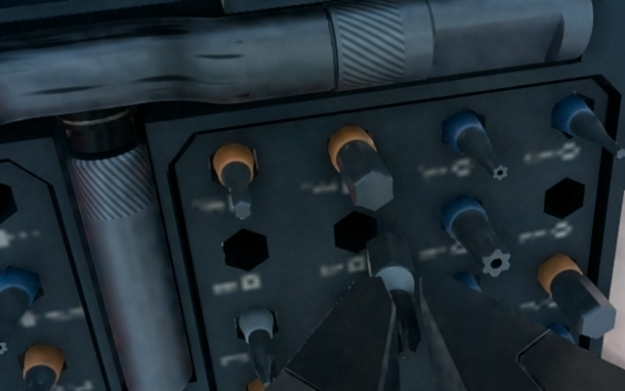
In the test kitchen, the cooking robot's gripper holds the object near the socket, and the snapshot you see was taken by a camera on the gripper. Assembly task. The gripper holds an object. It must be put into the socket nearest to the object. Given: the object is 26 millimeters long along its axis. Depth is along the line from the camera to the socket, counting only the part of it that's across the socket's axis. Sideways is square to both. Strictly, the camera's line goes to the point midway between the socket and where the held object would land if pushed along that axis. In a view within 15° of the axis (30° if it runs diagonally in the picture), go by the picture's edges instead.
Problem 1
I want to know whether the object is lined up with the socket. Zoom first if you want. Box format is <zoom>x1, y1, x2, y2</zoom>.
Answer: <zoom>300, 150, 530, 380</zoom>
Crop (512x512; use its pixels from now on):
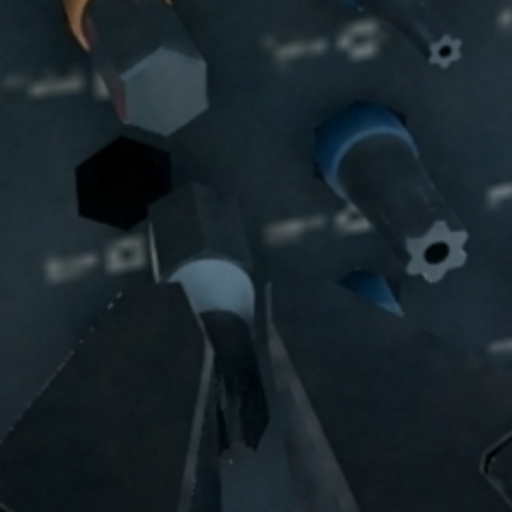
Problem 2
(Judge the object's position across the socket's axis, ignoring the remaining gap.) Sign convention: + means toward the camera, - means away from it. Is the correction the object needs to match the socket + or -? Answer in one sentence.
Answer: The correction is +.
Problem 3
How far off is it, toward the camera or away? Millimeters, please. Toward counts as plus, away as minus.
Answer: -3 mm
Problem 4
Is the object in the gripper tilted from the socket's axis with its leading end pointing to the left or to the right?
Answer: right
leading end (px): (192, 219)
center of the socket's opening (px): (124, 183)
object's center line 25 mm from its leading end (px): (236, 447)
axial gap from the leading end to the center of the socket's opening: 3 mm
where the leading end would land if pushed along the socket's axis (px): (183, 199)
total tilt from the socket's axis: 9 degrees
